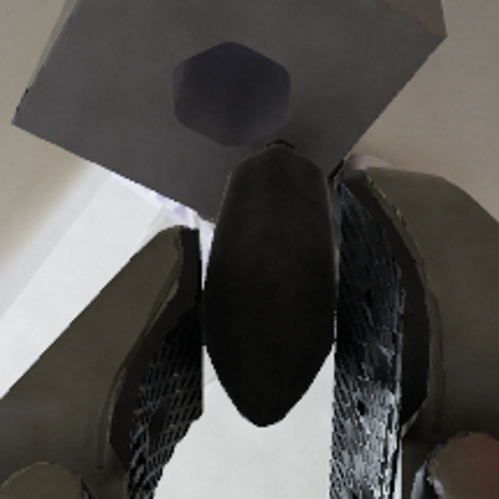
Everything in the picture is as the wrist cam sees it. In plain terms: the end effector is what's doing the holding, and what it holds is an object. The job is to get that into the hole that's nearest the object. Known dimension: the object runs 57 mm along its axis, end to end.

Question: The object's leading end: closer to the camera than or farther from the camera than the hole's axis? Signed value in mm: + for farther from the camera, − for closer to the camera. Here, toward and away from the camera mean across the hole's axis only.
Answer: 8.7
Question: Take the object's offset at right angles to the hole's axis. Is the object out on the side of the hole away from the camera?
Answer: Yes
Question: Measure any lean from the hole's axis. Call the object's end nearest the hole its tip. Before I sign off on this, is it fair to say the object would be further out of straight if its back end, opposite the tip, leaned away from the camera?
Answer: No
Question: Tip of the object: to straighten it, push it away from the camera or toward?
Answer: Toward
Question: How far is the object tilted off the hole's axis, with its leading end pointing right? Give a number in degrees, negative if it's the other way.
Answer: 0
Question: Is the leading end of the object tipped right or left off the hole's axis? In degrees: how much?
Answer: 0°
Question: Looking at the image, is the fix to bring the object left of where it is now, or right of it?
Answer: The fix is to bring it left.
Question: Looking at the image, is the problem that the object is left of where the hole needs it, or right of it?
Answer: It's right of it.
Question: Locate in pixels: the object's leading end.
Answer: [280, 153]
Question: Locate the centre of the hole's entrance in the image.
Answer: [231, 96]
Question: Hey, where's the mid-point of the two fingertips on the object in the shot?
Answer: [272, 241]
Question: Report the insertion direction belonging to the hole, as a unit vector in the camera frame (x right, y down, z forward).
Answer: [0.06, -0.59, 0.81]
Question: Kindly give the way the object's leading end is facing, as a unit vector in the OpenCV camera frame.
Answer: [0.05, -0.51, 0.86]
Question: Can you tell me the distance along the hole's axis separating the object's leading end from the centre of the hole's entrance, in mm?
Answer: 2.7 mm
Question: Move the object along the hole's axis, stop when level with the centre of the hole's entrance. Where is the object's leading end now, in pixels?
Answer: [280, 143]
